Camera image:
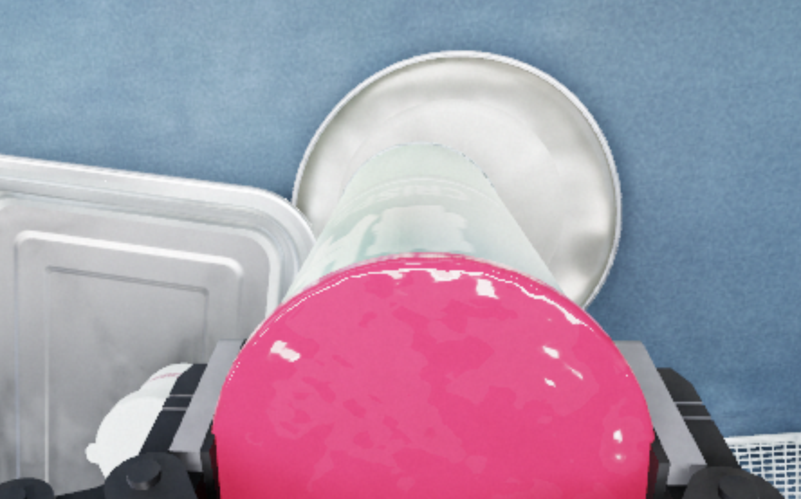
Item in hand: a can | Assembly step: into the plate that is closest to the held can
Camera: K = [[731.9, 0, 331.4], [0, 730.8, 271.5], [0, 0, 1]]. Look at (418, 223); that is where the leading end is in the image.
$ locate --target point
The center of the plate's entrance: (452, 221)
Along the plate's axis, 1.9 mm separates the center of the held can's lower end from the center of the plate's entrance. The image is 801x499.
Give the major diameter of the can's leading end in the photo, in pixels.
165
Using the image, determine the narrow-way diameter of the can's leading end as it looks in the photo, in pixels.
159
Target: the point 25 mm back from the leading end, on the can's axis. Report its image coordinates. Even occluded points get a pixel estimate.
(418, 236)
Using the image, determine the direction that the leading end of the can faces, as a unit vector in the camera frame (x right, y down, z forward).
[0.11, -0.26, 0.96]
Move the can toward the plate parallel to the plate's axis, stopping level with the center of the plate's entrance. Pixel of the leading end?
(418, 222)
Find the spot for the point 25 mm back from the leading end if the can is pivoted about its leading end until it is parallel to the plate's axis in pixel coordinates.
(418, 236)
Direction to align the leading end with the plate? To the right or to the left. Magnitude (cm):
1.44 cm right
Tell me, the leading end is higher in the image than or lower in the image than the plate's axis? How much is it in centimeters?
0.07 cm lower
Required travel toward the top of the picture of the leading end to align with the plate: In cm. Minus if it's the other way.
0.07
